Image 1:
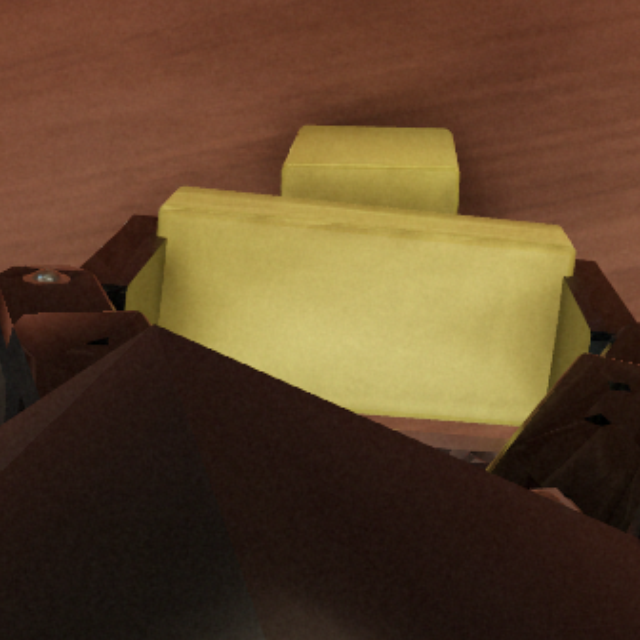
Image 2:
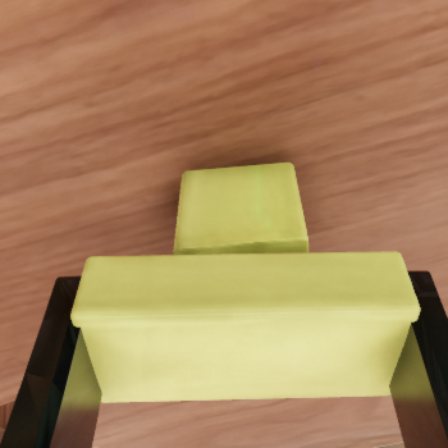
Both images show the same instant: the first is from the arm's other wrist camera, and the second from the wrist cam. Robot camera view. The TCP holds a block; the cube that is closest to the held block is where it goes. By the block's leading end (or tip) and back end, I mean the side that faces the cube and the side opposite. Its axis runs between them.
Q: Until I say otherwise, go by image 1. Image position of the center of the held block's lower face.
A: (364, 292)
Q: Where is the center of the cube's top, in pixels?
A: (367, 249)
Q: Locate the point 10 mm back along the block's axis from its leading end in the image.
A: (363, 312)
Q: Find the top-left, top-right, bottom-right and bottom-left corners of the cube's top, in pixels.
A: (275, 161), (460, 164), (454, 333), (276, 332)
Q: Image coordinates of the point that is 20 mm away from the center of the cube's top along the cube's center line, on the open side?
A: (363, 293)
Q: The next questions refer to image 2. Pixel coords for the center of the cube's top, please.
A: (245, 292)
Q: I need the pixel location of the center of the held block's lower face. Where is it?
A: (245, 299)
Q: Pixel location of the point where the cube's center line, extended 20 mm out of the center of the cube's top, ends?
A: (248, 368)
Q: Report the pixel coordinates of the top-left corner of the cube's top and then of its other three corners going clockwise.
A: (168, 249), (309, 237), (312, 329), (190, 339)
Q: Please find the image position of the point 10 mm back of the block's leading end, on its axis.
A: (246, 339)
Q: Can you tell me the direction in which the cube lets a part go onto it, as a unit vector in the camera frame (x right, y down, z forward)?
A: [-0.04, -0.59, 0.81]
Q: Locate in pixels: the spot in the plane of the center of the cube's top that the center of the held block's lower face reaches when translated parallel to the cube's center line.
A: (244, 276)
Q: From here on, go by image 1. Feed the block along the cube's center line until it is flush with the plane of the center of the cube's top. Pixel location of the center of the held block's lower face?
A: (365, 278)
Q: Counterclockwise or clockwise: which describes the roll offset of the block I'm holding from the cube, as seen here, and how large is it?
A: Clockwise, 5°.
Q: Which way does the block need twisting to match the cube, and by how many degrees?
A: Counterclockwise, 5°
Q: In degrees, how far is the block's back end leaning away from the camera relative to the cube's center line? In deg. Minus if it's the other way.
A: -4
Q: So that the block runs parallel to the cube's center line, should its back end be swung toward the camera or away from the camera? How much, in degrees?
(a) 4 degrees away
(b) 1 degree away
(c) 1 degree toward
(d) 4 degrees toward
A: a
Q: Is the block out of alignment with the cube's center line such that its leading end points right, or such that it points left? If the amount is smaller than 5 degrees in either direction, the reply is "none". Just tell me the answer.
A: none
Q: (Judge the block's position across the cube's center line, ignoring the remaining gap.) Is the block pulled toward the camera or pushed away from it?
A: pushed
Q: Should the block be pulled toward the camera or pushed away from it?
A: pulled
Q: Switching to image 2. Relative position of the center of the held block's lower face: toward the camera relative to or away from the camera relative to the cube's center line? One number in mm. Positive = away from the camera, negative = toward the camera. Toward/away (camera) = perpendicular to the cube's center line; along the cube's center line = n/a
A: -5.0
